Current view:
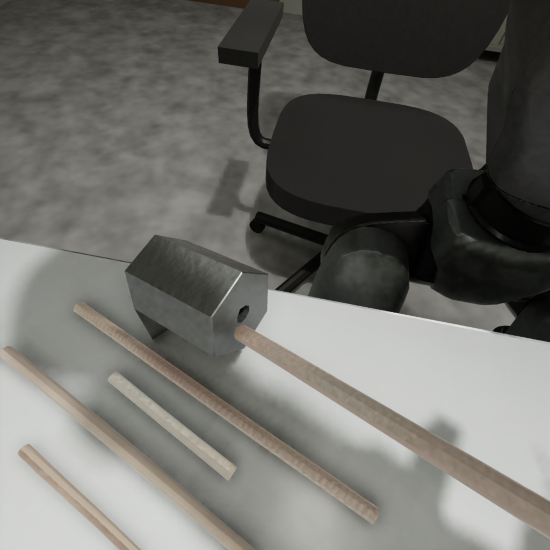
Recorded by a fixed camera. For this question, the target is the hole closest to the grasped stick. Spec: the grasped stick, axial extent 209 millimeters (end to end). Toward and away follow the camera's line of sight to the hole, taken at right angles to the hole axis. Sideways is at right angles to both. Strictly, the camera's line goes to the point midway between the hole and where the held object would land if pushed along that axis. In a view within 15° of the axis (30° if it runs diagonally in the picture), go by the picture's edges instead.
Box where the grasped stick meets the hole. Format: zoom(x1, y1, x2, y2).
zoom(190, 290, 300, 400)
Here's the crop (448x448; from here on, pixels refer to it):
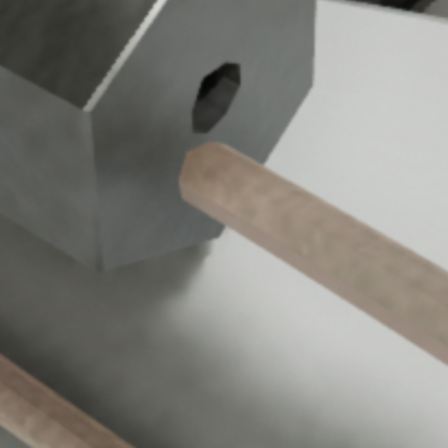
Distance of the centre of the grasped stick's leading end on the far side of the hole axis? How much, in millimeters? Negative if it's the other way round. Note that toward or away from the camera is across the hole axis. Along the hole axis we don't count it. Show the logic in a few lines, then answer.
Leading end at (202, 170), hole at (216, 96)
Gap along the axis ≈ 3.4 mm
Pushed straight in, it lands at (176, 157)
Its miss has a component of 7.0 px toward the camera
Scale that way ≈ 4.54 px/mm
Offset = 7.0 / 4.54 = 1.5 mm
Answer: -1.5
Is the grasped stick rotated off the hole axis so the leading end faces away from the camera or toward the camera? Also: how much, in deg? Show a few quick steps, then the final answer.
If it were straight, the grasped stick would be seen about 62° from end-on
It's seen about 48° from end-on
Its back end leans 62 - 48 = 14° toward the camera, so its leading end points away from the camera
Answer: 14° away
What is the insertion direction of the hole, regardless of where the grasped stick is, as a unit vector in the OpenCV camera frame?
[-0.83, -0.34, 0.45]
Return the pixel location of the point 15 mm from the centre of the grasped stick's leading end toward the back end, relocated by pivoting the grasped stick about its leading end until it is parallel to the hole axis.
(318, 232)
